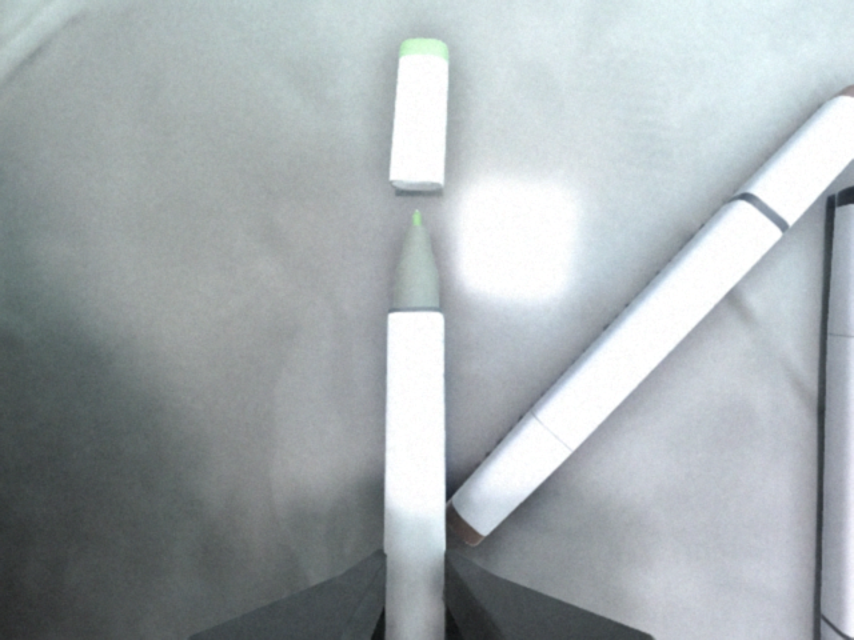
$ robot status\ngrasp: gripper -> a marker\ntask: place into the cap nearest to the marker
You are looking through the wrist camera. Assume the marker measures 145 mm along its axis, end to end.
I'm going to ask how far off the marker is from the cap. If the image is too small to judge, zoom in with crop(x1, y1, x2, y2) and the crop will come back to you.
crop(340, 120, 520, 300)
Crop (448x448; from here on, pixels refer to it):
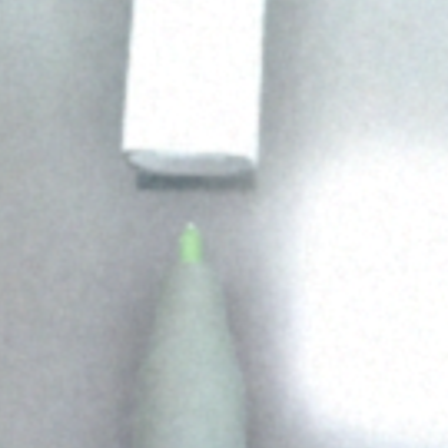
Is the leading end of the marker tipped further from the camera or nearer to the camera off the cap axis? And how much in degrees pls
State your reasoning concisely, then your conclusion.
If it were straight, the marker would be seen about 82° from end-on
It's seen about 66° from end-on
Its rear end leans 82 - 66 = 16° nearer to the camera, so its leading end points further from the camera
Answer: Further, 16 deg
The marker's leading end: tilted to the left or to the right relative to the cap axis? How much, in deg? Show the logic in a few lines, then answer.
Leading end at [191, 222]
20 mm back along its center line: [190, 394]
If it were straight, that would be at [180, 402]
The difference has a component of 9.2 px to the right
At about 9.1 px/mm, that's 9.2 / 9.1 = 1.0 mm
Its rear end leans asin(1.0 / 20) = 3° that way, so its leading end points to the left
Answer: Left, 3 deg
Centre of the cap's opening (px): [190, 165]
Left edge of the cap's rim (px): [133, 161]
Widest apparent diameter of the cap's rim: 112 px
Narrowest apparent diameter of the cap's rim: 22 px
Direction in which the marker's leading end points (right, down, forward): [0.00, -0.98, 0.22]
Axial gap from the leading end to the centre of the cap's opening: 6.2 mm
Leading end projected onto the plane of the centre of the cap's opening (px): [194, 166]
